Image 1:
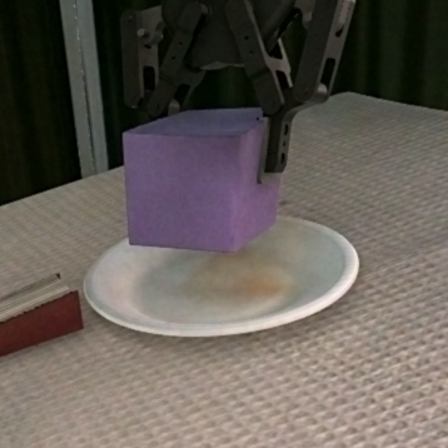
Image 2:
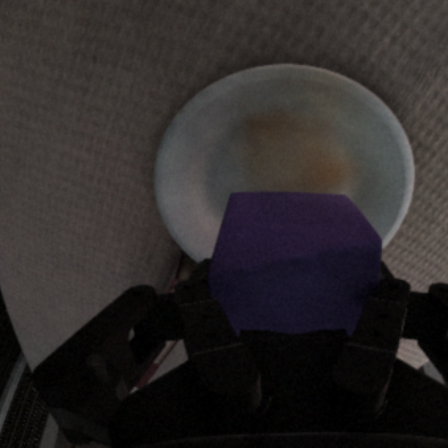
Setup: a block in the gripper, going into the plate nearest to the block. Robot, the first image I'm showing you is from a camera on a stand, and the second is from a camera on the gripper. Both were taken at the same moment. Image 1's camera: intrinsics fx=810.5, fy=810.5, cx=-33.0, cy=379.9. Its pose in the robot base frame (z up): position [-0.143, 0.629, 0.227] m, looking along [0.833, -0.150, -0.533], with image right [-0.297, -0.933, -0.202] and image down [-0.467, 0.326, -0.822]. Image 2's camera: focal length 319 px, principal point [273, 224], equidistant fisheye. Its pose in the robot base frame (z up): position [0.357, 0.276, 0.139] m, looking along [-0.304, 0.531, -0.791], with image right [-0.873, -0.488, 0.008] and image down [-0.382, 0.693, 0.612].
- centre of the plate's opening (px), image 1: [210, 267]
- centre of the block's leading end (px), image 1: [203, 234]
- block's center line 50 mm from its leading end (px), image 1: [203, 155]
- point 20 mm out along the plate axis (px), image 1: [209, 239]
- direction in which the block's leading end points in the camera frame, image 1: [0.14, 0.88, 0.46]
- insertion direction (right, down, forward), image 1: [0.20, 0.82, 0.53]
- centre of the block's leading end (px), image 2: [286, 244]
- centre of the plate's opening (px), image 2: [282, 202]
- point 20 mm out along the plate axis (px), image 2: [283, 221]
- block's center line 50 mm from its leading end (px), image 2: [288, 305]
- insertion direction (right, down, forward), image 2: [-0.01, -0.61, 0.79]
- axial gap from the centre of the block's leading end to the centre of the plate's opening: 29 mm
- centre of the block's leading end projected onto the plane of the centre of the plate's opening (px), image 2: [284, 215]
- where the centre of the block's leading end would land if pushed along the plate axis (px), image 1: [205, 274]
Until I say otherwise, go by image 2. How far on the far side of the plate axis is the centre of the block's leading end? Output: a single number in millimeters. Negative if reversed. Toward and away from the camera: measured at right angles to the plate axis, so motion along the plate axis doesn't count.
10
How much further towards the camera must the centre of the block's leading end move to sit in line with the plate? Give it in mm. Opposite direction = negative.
10
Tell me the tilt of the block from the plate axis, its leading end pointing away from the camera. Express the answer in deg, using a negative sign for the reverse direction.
6
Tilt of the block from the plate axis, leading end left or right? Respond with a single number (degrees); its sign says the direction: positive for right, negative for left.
1
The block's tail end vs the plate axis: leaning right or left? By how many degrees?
left, 1°
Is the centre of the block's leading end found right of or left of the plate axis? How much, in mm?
right, 1 mm
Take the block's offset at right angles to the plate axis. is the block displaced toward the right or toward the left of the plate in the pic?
toward the right
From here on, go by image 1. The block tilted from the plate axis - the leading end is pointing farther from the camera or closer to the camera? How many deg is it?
closer, 6°
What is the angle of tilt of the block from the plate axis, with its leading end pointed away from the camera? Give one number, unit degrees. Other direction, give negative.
-6
